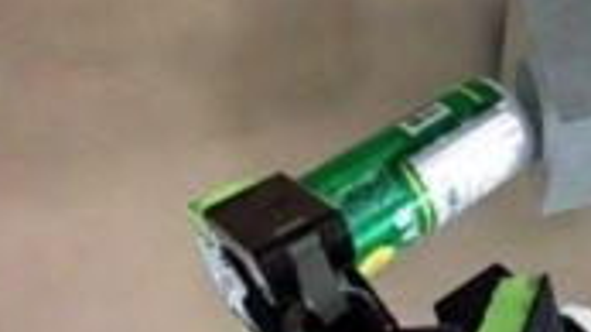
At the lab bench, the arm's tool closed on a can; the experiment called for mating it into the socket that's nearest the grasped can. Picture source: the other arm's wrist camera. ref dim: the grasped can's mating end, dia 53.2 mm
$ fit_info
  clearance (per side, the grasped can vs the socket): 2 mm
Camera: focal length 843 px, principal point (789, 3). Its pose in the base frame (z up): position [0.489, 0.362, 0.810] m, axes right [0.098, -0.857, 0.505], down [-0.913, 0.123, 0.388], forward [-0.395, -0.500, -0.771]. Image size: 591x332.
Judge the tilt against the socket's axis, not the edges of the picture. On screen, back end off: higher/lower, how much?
Lower, 21°

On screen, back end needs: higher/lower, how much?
Higher, 21°

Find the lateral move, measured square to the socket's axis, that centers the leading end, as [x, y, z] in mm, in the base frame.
[2.7, 0.0, 0.8]

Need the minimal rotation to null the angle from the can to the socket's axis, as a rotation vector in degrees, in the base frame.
[-26, 0, -9]

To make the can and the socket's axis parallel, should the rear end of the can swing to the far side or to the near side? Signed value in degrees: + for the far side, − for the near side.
18

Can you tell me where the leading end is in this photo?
(502, 118)

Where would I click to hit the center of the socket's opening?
(528, 110)

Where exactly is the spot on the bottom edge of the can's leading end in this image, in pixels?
(524, 158)

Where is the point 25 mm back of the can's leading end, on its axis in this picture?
(462, 144)

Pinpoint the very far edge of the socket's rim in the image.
(517, 112)

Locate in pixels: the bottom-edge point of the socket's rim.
(537, 164)

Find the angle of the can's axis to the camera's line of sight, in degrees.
64

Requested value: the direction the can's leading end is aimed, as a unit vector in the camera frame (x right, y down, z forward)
[0.56, -0.41, 0.72]

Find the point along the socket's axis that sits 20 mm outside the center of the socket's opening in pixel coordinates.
(488, 117)

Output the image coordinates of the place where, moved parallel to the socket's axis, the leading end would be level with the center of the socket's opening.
(528, 113)

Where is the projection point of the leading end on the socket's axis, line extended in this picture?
(503, 114)
